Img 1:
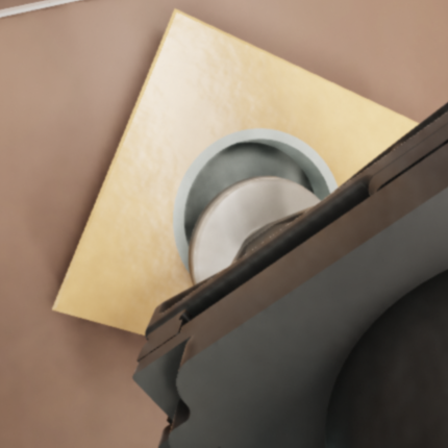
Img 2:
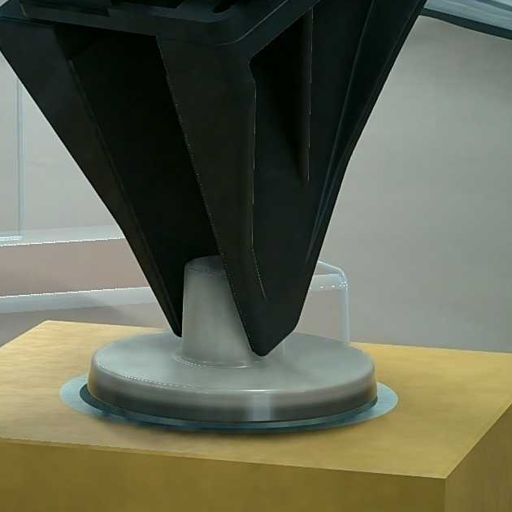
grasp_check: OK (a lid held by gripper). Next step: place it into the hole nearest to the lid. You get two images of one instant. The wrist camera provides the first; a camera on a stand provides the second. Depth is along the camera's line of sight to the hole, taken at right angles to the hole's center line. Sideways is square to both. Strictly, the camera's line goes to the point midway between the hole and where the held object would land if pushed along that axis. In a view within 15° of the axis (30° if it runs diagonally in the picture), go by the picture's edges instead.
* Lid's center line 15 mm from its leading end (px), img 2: (233, 319)
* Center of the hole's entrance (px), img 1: (262, 217)
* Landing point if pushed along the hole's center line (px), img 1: (261, 251)
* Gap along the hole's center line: 4.4 mm
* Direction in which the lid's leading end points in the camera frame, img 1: [-0.28, 0.05, 0.96]
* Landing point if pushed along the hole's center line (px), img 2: (231, 408)
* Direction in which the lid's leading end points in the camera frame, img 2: [-0.01, 0.98, 0.19]
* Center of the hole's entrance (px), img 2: (228, 394)

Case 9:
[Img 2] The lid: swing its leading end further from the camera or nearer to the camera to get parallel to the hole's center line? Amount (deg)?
Nearer, 1°
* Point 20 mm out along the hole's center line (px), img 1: (280, 221)

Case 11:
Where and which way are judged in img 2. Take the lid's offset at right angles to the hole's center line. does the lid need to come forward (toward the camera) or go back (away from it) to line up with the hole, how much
back, 13.8 mm

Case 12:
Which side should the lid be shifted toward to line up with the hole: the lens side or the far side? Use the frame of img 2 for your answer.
the far side
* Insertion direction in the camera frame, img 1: [-0.28, 0.07, 0.96]
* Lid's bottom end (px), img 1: (265, 253)
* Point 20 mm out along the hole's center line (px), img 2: (230, 303)
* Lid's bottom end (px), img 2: (232, 388)
